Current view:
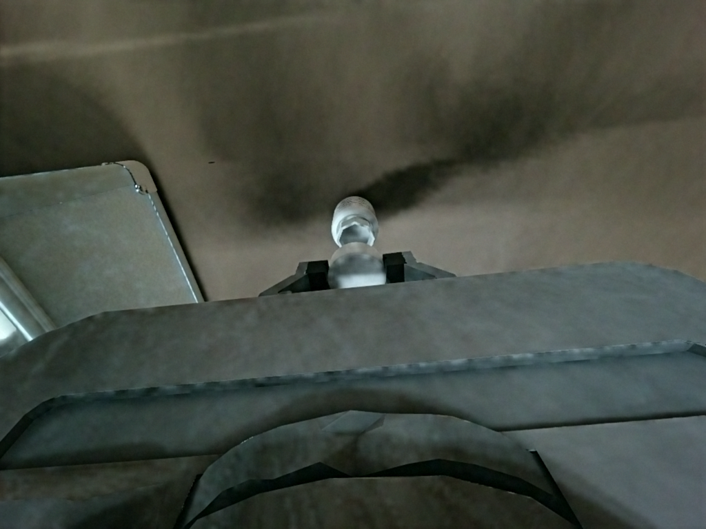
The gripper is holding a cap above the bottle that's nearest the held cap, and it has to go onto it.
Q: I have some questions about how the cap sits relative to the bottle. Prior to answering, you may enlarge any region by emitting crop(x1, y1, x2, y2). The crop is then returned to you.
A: crop(320, 200, 420, 300)
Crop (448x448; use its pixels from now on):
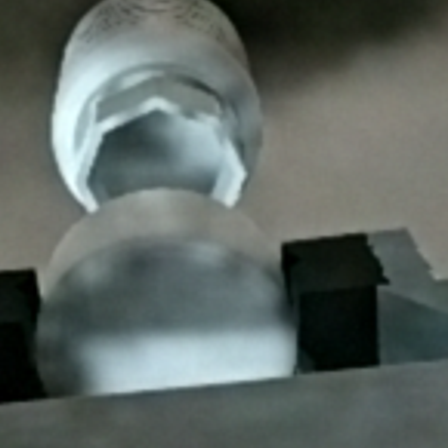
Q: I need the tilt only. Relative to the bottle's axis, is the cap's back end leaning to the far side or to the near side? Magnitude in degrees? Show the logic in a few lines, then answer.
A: If it were straight, the cap would be seen about 28° from end-on
It's seen about 27° from end-on
Its back end leans 28 - 27 = 1° to the near side, so its leading end points to the far side
=> 1° to the near side
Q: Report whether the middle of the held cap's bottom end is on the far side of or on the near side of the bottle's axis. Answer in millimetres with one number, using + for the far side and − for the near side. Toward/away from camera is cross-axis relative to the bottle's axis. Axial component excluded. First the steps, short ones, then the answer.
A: Leading end at (164, 299), bottle at (159, 179)
Gap along the axis ≈ 29.8 mm
Pushed straight on, it lands at (160, 205)
Its miss has a component of 25.9 px to the far side
Scale that way ≈ 6.42 px/mm
Offset = 25.9 / 6.42 = 4.0 mm
=> 4.0
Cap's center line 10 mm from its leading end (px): (165, 338)
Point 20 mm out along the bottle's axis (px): (162, 236)
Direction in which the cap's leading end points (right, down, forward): [0.00, -0.44, 0.90]
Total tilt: 1°
